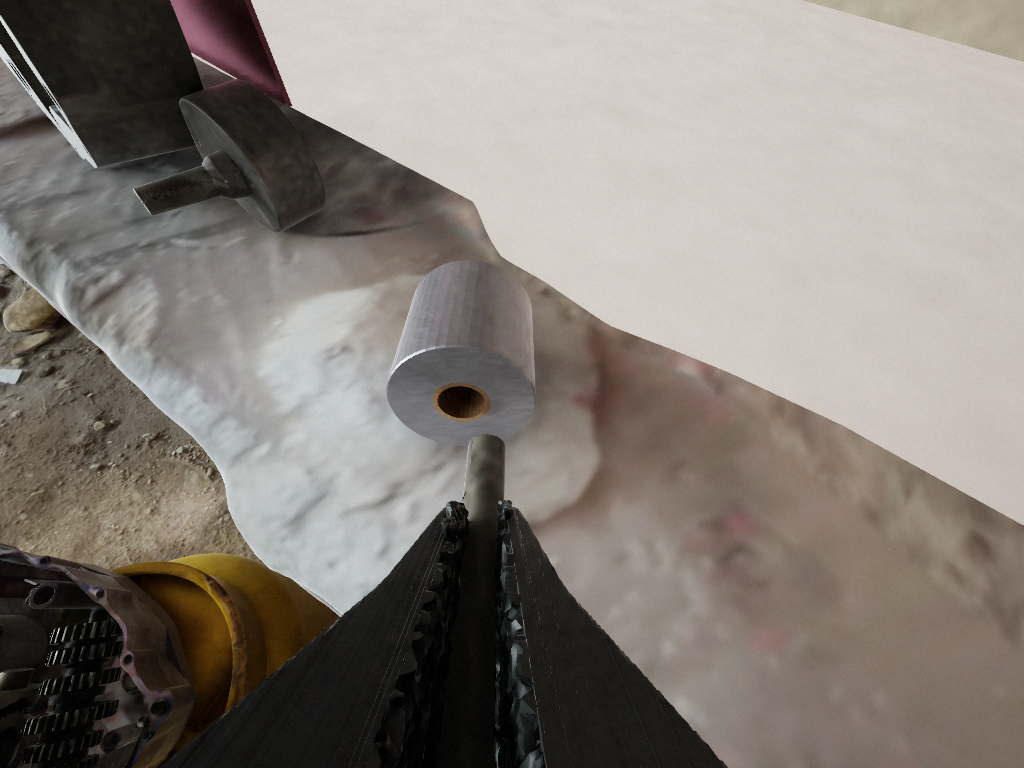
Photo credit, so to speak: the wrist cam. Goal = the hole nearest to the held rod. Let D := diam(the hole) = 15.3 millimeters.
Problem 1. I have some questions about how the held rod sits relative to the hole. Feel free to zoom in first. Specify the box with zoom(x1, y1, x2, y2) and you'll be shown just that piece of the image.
zoom(360, 350, 640, 630)
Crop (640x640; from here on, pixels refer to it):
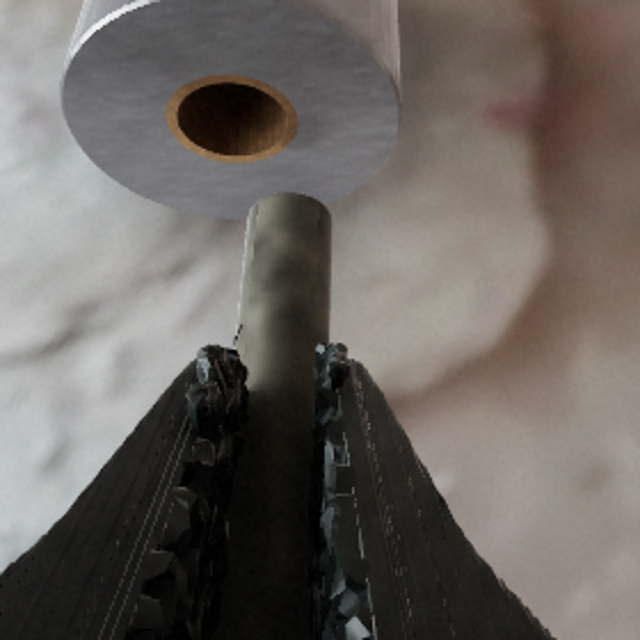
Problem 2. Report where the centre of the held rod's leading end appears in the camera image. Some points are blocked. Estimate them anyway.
[290, 216]
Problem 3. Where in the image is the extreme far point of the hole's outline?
[230, 156]
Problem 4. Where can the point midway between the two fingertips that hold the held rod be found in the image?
[277, 399]
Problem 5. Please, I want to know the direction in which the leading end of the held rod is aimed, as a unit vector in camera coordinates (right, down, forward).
[0.01, -0.69, 0.73]
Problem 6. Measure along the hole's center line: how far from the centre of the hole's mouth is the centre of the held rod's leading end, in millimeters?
15 mm
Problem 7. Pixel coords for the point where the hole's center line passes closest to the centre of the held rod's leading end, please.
[221, 209]
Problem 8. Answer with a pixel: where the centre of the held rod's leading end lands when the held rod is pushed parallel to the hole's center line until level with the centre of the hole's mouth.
[296, 127]
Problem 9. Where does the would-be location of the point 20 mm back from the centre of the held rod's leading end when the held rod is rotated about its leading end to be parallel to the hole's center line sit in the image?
[282, 359]
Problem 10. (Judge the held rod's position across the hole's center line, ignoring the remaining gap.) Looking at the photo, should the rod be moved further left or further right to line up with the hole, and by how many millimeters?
Further left, 9 mm
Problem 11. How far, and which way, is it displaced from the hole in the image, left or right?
9 mm right
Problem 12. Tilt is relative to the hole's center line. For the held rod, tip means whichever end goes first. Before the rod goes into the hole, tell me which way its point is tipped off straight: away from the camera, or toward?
Away
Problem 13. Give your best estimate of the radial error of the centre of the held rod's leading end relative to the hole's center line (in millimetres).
9
